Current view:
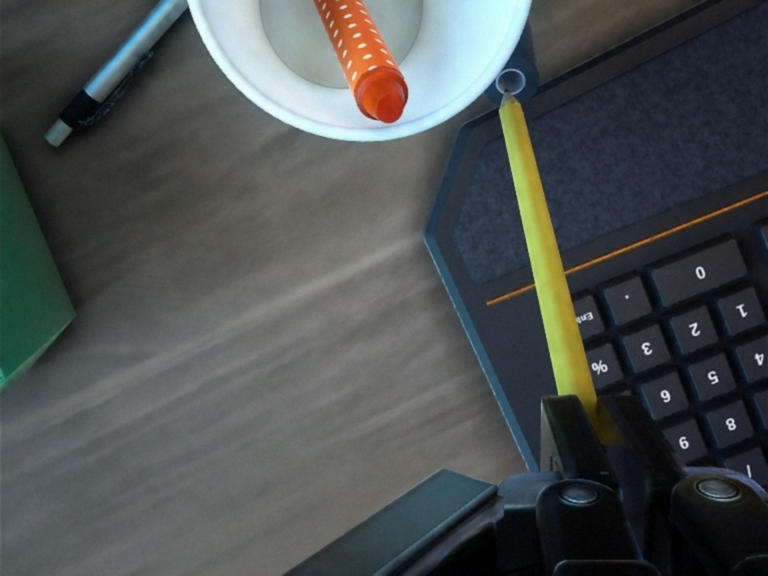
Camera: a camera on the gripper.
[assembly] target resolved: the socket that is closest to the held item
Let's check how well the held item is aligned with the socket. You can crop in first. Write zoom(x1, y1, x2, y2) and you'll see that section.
zoom(430, 30, 540, 140)
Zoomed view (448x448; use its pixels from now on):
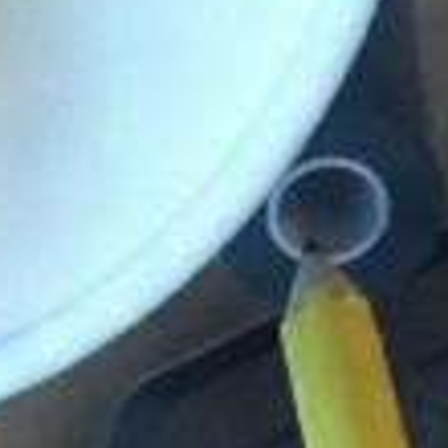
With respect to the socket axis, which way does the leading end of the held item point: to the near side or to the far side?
Far side
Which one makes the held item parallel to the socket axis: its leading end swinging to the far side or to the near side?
Near side
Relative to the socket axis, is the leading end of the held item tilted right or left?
Left
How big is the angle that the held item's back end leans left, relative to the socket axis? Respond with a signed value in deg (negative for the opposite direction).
-3
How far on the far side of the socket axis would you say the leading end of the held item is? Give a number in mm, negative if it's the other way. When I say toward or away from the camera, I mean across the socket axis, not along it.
2
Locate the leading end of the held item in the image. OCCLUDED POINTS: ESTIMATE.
(308, 241)
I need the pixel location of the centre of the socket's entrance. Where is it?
(327, 211)
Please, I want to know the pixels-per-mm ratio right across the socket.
12.7
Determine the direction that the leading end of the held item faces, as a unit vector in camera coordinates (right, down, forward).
[0.01, -0.61, 0.80]
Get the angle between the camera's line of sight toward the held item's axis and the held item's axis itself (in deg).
26°
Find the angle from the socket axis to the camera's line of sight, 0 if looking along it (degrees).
31°
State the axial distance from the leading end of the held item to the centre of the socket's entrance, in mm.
1 mm
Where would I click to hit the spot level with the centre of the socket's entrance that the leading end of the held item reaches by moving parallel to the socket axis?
(307, 235)
